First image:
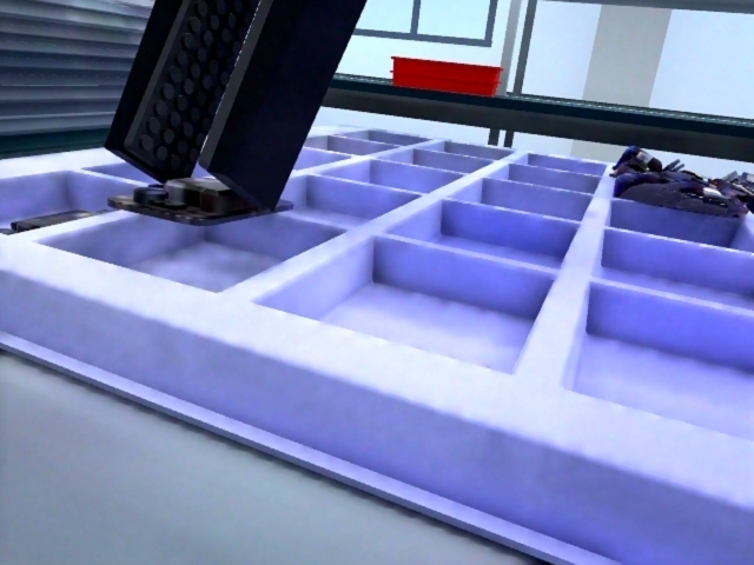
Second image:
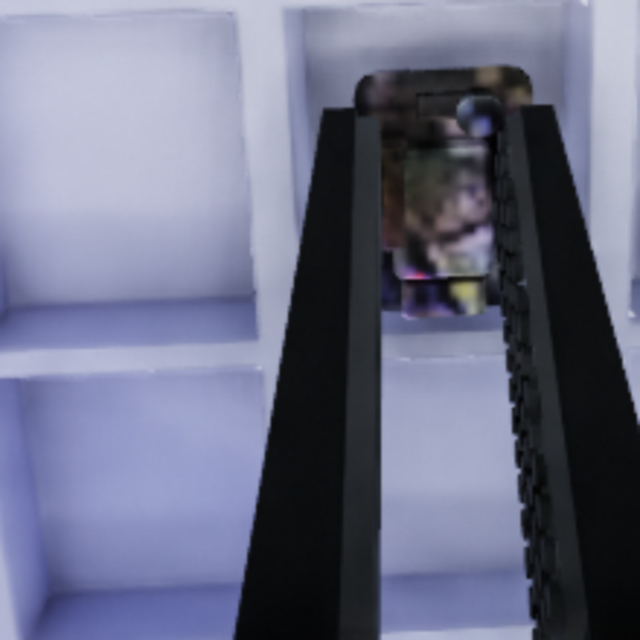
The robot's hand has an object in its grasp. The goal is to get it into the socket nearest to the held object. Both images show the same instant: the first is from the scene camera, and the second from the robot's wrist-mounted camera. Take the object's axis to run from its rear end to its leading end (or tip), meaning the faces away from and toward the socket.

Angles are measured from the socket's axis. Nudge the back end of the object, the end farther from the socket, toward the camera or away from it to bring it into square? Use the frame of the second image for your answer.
Toward the camera
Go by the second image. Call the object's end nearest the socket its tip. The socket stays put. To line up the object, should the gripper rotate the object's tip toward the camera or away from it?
Rotate the tip 4° away from the camera.
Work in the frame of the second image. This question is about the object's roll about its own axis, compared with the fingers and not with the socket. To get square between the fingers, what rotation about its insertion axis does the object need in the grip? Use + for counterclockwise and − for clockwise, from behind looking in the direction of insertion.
-2°
